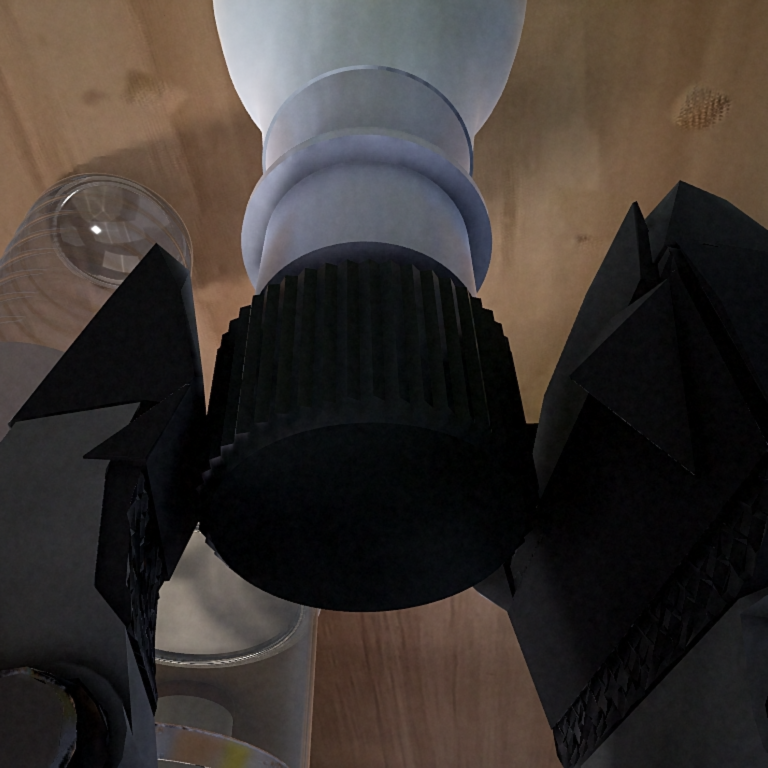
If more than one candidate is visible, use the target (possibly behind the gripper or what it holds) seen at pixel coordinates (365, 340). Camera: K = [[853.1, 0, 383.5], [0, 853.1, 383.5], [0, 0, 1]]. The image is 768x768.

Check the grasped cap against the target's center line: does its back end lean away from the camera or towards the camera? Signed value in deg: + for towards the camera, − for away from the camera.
-3

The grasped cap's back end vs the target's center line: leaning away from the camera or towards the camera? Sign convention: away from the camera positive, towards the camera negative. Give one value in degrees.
3

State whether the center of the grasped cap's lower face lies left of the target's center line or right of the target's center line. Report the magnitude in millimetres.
0.1 mm left
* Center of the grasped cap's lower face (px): (364, 378)
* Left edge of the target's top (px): (248, 338)
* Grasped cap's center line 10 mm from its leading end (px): (366, 449)
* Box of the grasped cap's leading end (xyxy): [216, 258, 511, 472]
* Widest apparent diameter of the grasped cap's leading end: 297 px
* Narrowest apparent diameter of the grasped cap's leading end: 213 px
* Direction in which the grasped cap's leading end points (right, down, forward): [-0.03, -0.70, 0.71]
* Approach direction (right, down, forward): [-0.01, -0.67, 0.74]
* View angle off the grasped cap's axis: 44°
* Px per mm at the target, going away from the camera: 6.9
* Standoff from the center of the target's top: 6.6 mm
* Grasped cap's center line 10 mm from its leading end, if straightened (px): (363, 446)
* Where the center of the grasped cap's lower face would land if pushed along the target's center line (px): (365, 339)
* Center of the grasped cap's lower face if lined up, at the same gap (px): (365, 379)
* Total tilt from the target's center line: 3°
